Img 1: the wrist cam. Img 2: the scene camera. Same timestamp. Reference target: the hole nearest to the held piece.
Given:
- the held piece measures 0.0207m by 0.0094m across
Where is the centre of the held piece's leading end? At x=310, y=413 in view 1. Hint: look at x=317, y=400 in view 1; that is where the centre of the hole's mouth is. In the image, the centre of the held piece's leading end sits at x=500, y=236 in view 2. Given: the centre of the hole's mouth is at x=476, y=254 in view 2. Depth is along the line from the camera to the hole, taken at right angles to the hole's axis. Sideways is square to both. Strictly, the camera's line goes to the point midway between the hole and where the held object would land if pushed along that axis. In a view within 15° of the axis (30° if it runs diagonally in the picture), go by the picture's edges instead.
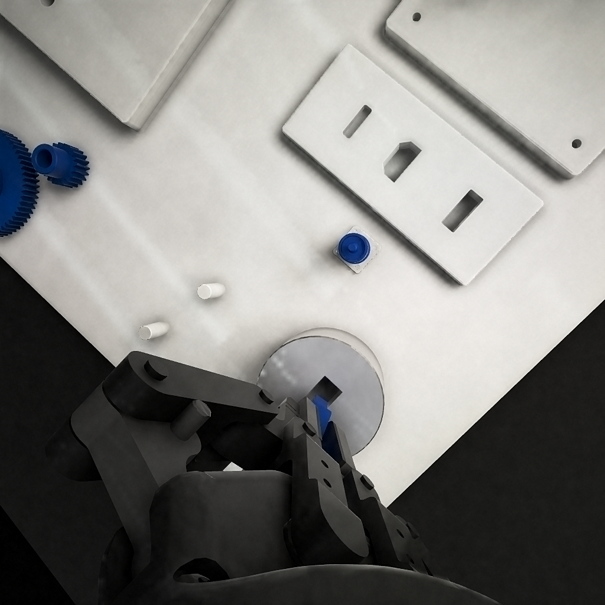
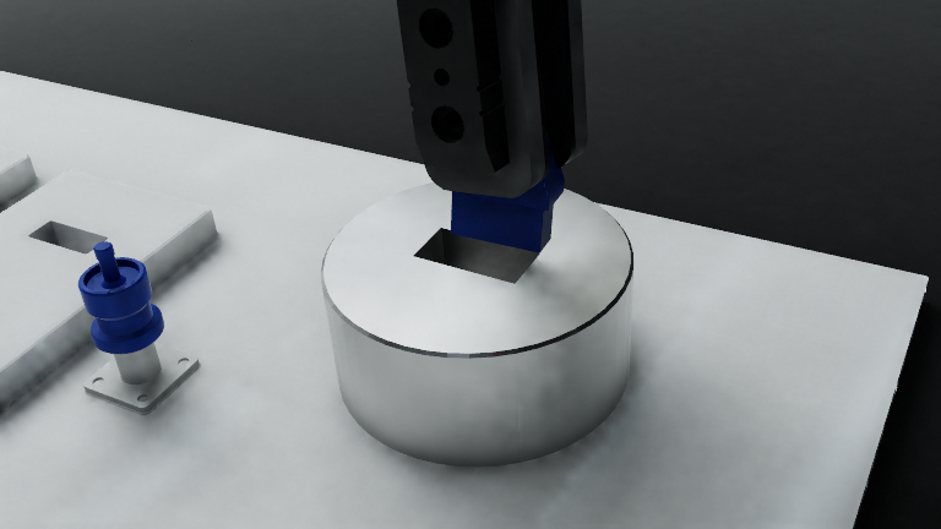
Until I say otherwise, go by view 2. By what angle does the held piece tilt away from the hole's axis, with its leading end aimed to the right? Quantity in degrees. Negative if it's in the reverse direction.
-5

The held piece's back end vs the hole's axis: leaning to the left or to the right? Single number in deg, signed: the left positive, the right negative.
-5

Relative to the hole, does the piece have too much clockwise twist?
No.

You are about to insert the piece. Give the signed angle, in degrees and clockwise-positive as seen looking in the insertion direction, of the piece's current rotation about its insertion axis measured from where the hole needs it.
-7°

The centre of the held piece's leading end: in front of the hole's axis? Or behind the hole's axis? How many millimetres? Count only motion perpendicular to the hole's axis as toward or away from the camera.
1 mm in front

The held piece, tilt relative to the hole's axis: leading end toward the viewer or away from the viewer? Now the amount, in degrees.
6° toward
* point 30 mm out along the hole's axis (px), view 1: x=305, y=424
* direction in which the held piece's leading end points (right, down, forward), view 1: [0.10, -0.20, 0.97]
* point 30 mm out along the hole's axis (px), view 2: x=467, y=116
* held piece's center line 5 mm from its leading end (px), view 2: x=501, y=212
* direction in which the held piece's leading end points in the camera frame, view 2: [-0.04, 0.87, 0.48]
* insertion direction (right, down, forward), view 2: [0.06, 0.82, 0.58]
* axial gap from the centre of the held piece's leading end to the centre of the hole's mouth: 5 mm
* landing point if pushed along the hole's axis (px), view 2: x=501, y=257
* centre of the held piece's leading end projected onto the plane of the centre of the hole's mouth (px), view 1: x=312, y=409
